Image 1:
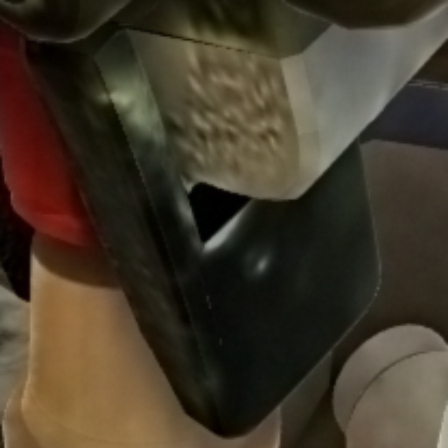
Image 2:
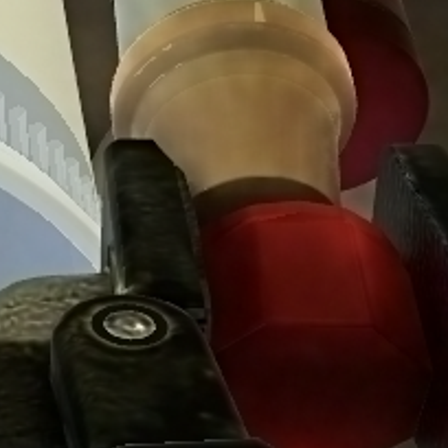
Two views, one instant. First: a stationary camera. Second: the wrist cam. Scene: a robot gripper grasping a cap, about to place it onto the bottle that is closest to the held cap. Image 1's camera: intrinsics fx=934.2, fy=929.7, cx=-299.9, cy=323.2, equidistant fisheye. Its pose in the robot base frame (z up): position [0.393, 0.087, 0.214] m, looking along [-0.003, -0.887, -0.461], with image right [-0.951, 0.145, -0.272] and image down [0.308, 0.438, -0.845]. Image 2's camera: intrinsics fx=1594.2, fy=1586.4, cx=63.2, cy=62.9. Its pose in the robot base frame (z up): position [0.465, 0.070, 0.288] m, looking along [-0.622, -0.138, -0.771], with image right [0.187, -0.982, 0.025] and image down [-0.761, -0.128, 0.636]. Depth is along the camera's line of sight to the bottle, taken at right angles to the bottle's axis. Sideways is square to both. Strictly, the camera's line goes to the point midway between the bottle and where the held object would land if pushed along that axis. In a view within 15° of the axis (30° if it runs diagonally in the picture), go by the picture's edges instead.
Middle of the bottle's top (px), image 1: [135, 234]
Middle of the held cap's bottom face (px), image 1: [146, 187]
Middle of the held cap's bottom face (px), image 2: [282, 283]
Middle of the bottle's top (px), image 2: [254, 240]
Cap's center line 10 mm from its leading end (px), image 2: [295, 363]
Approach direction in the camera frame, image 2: [-0.03, -0.64, 0.77]
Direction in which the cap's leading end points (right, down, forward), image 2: [-0.02, -0.65, 0.76]
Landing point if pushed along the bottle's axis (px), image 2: [279, 270]
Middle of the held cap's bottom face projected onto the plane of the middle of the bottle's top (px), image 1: [147, 206]
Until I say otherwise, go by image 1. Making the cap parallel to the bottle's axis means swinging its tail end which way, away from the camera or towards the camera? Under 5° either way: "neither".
neither
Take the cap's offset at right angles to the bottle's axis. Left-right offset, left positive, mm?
-1 mm
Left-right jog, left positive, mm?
1 mm
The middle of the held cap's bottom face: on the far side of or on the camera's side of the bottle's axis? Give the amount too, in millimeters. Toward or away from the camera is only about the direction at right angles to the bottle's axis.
Far side, 5 mm
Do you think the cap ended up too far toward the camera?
No
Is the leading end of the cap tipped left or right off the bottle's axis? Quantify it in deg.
Left, 1°
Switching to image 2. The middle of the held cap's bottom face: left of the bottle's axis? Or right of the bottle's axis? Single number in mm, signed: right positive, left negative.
2
